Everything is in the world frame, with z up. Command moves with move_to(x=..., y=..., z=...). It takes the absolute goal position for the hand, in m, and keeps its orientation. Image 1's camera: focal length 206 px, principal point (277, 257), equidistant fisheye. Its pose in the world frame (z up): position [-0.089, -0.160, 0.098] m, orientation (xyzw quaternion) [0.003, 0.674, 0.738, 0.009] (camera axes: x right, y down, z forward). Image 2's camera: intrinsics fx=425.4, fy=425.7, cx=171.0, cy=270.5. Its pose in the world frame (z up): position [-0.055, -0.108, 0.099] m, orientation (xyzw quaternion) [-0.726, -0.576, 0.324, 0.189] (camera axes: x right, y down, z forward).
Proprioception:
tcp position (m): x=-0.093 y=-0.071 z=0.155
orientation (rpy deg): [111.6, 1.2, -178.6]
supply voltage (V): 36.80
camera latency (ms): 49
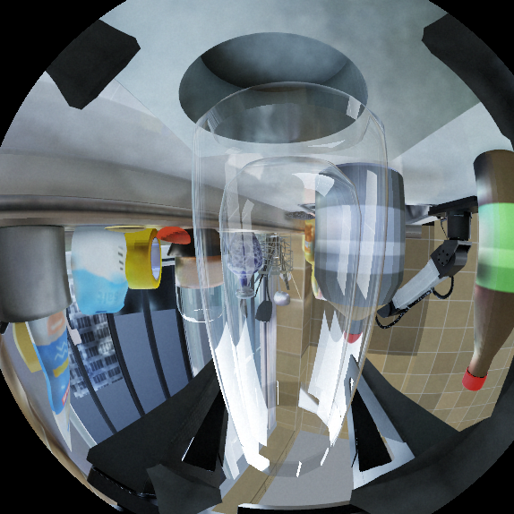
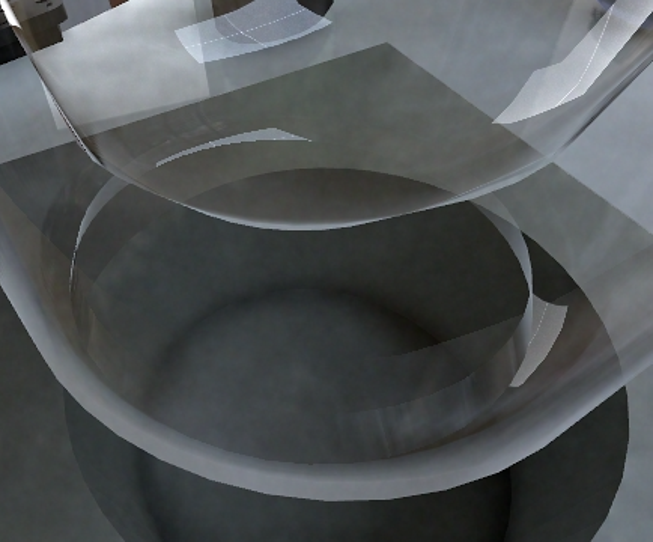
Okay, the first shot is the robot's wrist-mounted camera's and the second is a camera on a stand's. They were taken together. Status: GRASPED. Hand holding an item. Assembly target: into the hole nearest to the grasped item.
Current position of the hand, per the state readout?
x=-0.093 y=-0.071 z=0.155
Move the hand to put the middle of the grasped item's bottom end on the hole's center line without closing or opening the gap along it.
move_to(x=-0.088, y=-0.071, z=0.155)
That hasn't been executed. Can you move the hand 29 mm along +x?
move_to(x=-0.064, y=-0.071, z=0.155)
